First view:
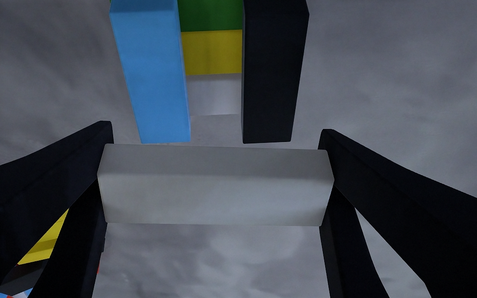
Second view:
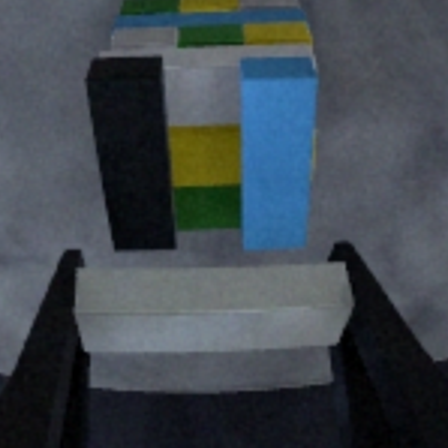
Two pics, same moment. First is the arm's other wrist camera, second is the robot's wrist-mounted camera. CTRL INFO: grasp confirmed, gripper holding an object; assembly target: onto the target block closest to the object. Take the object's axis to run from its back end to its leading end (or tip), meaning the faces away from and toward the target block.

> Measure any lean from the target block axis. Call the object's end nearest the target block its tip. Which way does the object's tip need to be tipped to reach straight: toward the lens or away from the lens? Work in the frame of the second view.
Away from the lens, by 10°.
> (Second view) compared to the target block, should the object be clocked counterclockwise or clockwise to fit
counterclockwise
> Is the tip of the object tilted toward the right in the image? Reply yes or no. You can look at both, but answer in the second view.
no
